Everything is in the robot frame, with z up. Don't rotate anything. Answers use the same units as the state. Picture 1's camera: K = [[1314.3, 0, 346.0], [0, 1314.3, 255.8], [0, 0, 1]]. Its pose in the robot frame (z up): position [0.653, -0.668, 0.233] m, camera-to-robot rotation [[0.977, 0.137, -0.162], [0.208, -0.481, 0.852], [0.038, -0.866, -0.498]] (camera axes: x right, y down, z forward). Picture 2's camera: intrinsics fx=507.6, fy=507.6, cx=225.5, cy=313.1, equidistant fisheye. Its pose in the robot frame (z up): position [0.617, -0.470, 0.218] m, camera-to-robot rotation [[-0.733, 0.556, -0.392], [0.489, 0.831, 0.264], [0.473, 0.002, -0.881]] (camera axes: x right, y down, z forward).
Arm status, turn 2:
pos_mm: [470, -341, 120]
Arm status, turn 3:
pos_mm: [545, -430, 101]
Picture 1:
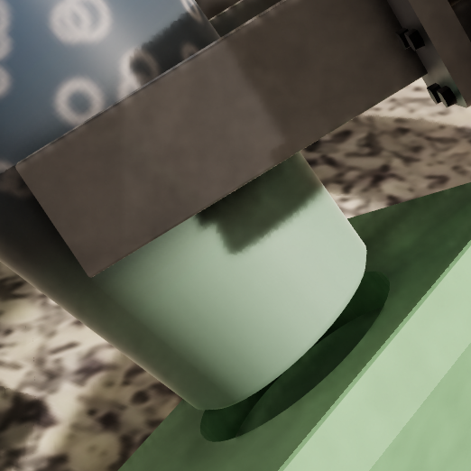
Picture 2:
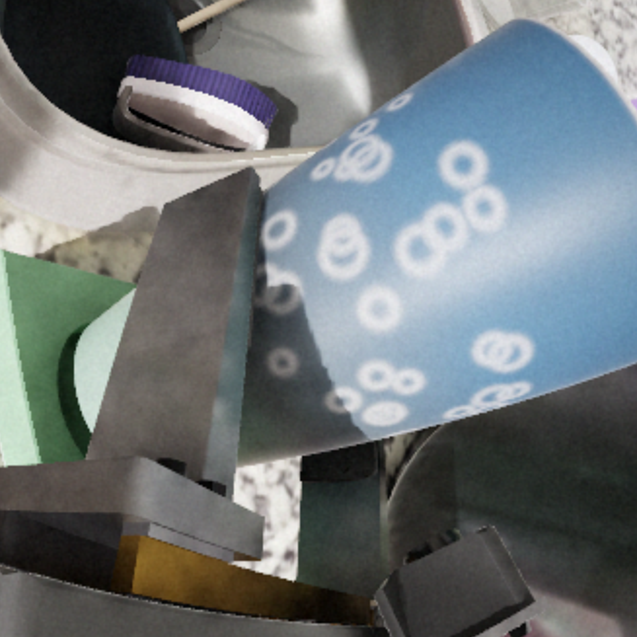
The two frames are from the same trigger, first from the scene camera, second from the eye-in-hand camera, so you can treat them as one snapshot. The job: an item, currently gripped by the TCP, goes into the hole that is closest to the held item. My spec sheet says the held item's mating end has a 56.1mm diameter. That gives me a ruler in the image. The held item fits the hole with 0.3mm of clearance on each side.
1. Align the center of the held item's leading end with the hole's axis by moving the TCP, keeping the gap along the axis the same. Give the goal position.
[543, -429, 99]
